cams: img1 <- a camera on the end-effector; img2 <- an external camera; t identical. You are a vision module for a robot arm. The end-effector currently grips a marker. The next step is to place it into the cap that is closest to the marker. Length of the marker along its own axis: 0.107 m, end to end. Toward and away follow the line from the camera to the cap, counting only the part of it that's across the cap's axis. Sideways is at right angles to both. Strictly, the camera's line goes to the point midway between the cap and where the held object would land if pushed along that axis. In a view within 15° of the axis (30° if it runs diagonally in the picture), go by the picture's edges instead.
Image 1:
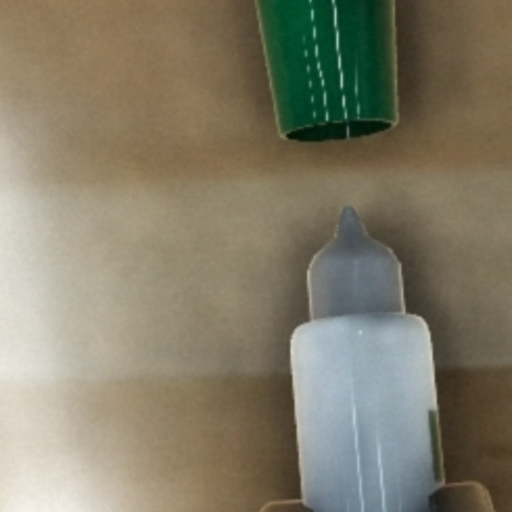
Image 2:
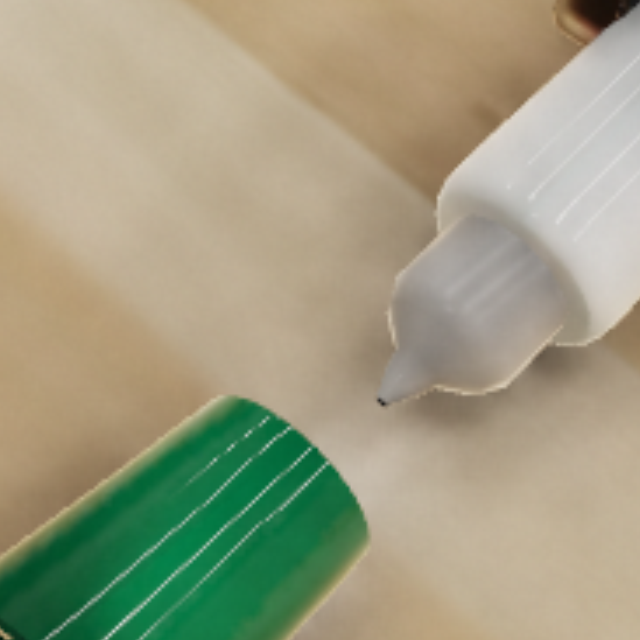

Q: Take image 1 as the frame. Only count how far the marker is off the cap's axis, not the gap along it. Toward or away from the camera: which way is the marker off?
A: Away from the camera
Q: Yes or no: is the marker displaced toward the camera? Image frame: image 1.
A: No
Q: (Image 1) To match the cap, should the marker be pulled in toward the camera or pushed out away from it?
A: Pulled in
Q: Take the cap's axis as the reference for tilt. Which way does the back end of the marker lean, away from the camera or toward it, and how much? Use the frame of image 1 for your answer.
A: Toward the camera, 7 degrees.
